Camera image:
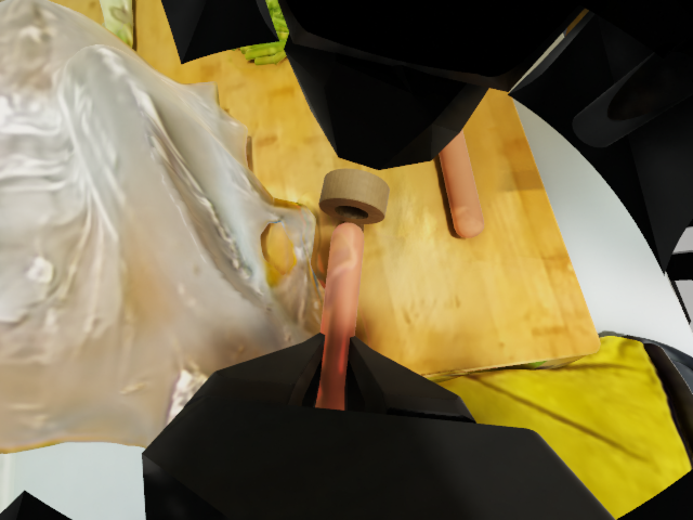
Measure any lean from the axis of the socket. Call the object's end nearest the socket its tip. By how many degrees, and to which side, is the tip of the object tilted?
5° to the left
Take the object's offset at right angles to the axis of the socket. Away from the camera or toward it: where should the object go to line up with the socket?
Away from it
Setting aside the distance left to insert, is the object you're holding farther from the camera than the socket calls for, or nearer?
Nearer
